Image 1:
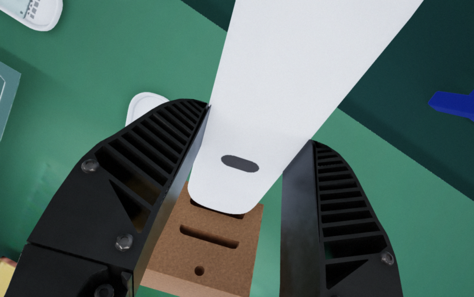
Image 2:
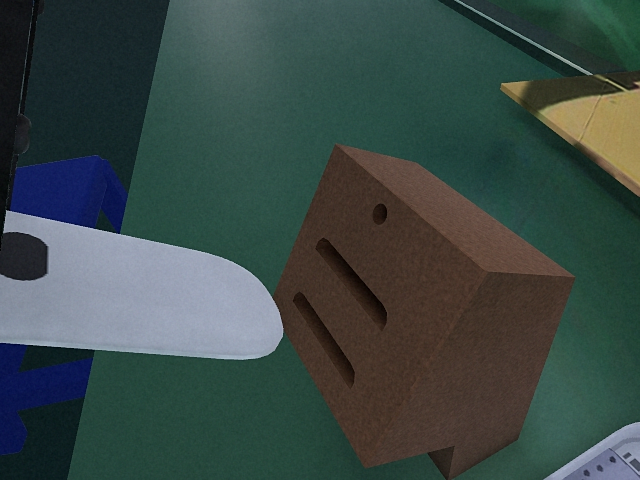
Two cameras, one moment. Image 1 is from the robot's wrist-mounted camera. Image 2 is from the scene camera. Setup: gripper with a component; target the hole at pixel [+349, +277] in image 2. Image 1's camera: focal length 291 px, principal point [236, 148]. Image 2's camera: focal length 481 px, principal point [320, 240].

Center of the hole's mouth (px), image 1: [209, 237]
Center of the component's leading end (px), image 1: [215, 207]
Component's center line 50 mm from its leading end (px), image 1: [236, 168]
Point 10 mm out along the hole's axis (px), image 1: [211, 230]
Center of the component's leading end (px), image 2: [273, 306]
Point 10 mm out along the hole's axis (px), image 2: [320, 276]
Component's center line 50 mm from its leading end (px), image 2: [67, 275]
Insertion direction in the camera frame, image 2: [0.82, 0.08, 0.57]
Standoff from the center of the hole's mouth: 22.2 mm
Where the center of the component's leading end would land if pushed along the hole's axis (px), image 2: [340, 306]
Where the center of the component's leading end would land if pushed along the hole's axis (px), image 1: [210, 223]
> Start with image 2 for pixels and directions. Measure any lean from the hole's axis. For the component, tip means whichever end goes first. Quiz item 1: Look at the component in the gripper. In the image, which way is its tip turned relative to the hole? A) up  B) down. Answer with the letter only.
B
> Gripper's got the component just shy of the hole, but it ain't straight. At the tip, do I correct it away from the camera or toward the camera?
Toward
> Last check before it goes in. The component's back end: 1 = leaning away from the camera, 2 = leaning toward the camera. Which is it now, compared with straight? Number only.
2
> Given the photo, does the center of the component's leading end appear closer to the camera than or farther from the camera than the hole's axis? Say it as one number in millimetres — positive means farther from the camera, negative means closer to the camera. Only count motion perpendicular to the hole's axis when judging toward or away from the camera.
4.0
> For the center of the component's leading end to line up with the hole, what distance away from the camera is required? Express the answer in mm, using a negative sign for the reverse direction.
-4.0
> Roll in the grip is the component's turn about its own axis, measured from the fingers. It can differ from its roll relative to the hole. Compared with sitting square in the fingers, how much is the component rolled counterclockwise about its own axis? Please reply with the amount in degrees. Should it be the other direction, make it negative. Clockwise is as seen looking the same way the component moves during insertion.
1
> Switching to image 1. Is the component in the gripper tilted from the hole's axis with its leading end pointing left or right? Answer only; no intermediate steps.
Left
